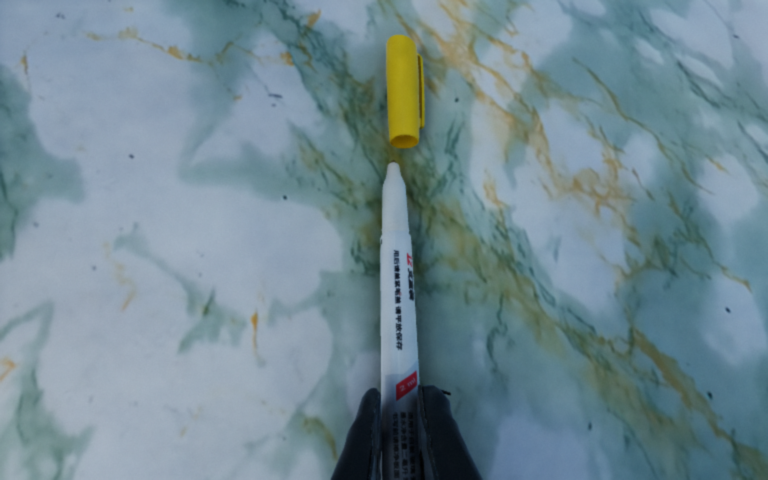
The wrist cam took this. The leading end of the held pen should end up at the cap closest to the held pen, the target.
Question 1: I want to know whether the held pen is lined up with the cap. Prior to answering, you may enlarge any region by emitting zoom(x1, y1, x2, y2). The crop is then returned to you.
zoom(320, 90, 470, 240)
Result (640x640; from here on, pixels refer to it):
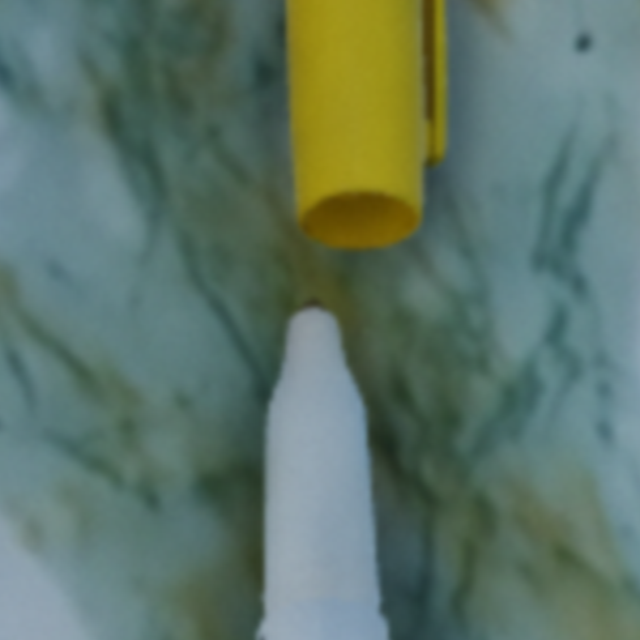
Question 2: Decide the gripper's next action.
Tilt the held pen's back end 15° to the far side, pivoting on its leading end. Shift the held pen 0.004 m right and 0.004 m to the near side. Then push it straight in.
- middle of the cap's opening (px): [360, 221]
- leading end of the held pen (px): [312, 301]
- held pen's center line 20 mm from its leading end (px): [318, 493]
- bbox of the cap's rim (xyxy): [305, 193, 415, 248]
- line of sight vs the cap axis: 61°
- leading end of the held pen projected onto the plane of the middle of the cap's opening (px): [311, 244]
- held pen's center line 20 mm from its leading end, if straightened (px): [317, 521]
